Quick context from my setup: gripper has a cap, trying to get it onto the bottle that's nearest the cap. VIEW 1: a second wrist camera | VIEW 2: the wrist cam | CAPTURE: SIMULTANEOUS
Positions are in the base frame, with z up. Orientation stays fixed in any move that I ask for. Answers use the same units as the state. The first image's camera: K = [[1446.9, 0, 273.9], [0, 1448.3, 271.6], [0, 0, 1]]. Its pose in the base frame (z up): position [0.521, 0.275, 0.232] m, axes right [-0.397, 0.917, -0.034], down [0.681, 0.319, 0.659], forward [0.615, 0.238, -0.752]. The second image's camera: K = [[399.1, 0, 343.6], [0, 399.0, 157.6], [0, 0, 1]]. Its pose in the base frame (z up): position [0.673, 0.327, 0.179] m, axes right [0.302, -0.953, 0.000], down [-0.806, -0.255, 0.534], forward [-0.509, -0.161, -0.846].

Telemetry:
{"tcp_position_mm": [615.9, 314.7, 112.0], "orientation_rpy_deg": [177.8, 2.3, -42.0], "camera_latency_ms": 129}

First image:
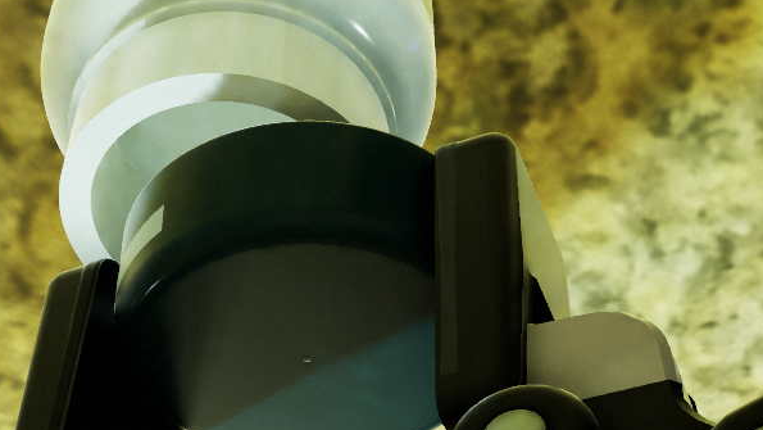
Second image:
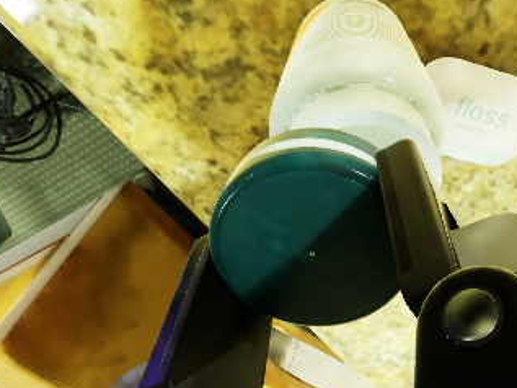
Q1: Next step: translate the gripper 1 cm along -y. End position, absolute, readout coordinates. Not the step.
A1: [615.9, 304.7, 112.0]
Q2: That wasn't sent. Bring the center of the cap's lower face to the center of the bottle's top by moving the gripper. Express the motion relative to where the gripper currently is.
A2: [4.7, -8.4, -8.0]
